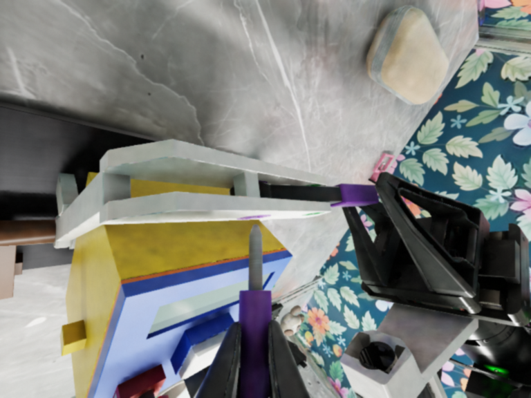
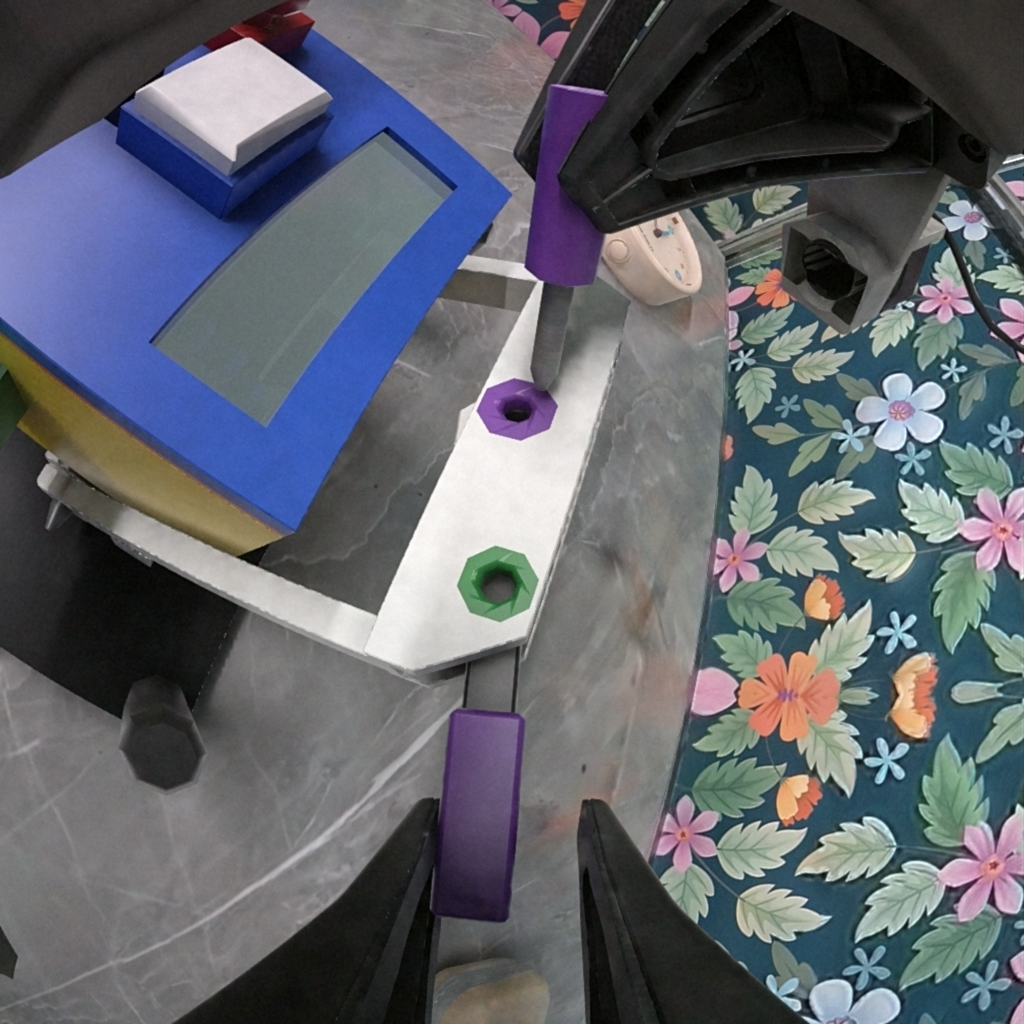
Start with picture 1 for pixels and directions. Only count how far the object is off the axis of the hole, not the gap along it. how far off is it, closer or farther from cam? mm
closer, 6 mm
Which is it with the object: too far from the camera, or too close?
Too close to the camera, 6 mm.
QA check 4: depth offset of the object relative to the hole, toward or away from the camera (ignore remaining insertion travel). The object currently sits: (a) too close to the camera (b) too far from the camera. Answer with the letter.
a
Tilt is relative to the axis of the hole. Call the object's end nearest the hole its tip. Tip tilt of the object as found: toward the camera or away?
As found, the tip is tilted 11° away from the camera.
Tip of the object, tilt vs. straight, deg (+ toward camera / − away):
-11°
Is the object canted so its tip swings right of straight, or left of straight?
Right
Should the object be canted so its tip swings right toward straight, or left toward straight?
Left
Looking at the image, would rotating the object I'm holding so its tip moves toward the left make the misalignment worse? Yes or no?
No
